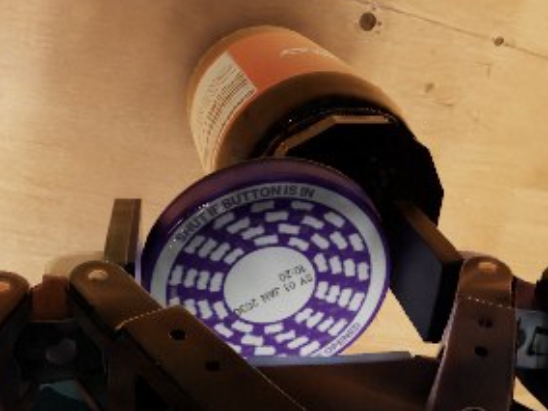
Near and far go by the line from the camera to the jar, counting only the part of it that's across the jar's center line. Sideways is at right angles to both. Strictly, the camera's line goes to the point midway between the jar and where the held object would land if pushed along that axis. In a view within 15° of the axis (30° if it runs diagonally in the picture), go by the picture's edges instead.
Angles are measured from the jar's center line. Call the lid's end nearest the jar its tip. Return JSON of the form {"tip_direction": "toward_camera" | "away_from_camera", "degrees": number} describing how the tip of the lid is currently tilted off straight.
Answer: {"tip_direction": "toward_camera", "degrees": 2}
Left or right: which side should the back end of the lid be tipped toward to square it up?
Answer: Right
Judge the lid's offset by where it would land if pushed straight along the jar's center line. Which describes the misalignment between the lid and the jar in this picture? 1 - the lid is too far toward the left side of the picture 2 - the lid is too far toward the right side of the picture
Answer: 1
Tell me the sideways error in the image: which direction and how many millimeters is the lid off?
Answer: Left, 28 mm
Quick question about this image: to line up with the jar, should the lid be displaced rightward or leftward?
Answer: It should be displaced rightward.
